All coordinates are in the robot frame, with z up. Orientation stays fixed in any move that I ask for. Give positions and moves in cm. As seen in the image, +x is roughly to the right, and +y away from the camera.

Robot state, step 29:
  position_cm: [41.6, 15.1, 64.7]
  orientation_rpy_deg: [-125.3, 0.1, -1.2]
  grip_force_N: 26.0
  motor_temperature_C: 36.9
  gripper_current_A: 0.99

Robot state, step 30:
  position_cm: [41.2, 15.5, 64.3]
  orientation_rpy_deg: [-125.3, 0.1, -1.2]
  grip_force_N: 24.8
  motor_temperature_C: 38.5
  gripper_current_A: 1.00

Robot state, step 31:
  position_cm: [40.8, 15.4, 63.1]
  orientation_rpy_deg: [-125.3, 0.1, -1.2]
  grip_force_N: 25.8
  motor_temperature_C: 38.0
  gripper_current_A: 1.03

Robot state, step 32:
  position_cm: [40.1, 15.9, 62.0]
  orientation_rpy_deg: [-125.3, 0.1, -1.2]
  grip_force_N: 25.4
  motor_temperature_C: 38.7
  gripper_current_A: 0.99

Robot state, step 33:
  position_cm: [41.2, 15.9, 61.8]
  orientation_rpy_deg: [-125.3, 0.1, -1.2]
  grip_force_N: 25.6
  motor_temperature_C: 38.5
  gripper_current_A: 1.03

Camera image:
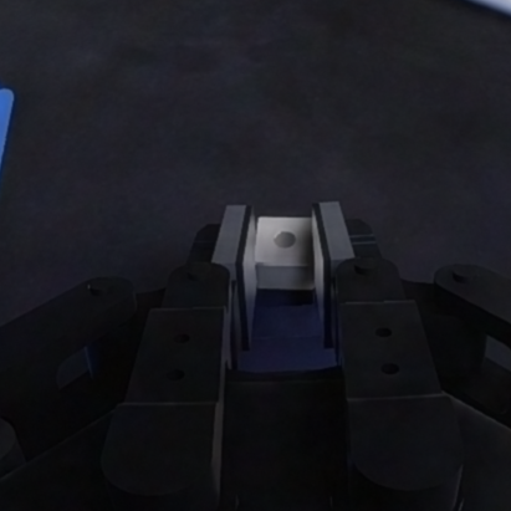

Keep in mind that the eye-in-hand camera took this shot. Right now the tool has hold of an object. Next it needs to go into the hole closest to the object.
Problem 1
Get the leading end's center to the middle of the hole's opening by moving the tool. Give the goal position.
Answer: [41.1, 15.6, 61.6]
